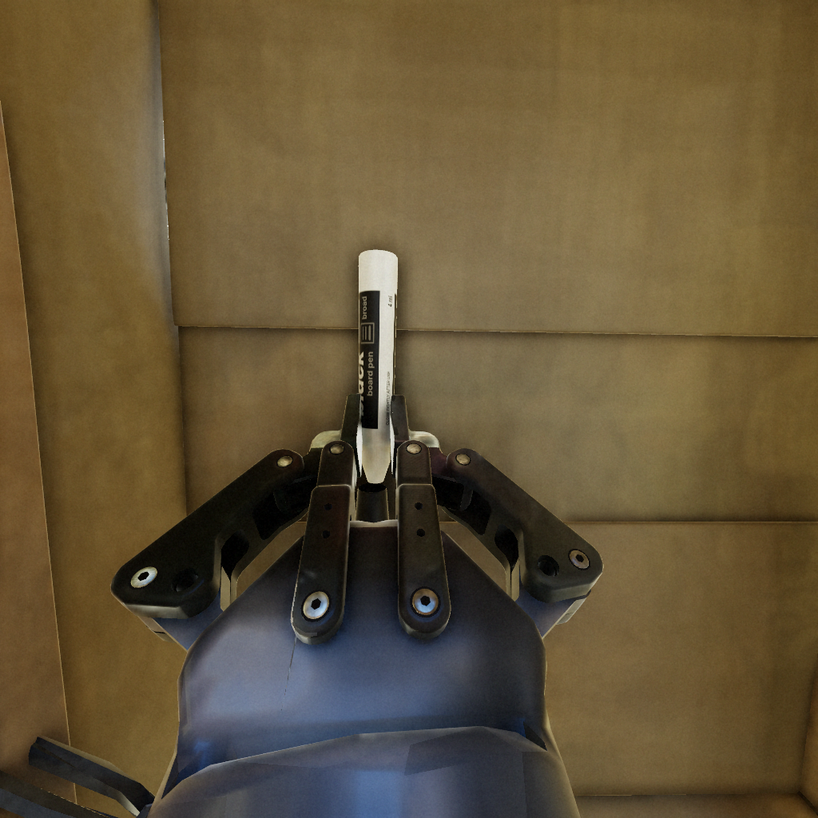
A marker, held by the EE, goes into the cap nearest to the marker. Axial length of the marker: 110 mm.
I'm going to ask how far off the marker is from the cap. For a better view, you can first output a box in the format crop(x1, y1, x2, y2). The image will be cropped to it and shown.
crop(270, 390, 420, 540)
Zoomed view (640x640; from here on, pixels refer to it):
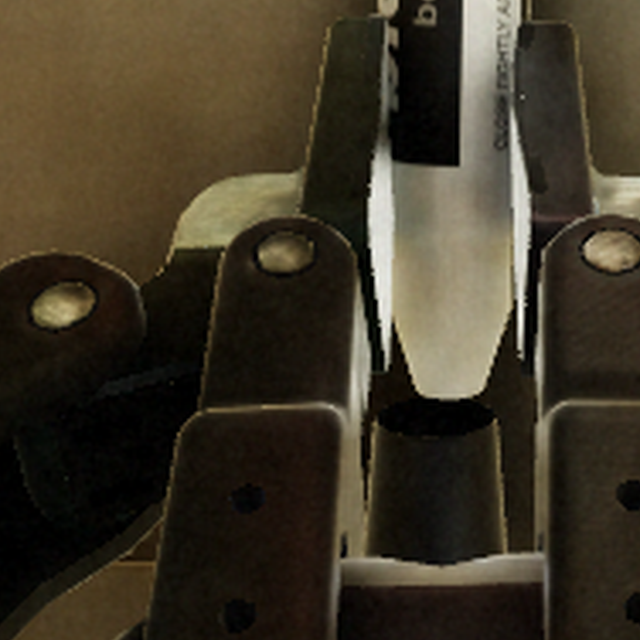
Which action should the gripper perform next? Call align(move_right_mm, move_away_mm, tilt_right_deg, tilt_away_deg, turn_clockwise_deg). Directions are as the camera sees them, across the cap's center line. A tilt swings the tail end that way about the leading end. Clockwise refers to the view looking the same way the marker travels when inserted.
align(-1.7, 2.4, 0, 1, 0)
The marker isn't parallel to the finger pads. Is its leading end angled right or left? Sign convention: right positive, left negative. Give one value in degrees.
-0.7
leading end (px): (449, 387)
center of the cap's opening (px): (435, 419)
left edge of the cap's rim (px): (375, 420)
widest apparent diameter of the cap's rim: 118 px
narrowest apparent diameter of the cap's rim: 40 px
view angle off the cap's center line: 70.7°
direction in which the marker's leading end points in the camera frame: [-0.02, 0.99, 0.12]
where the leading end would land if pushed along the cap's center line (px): (449, 425)
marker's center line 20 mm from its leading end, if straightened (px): (451, 224)
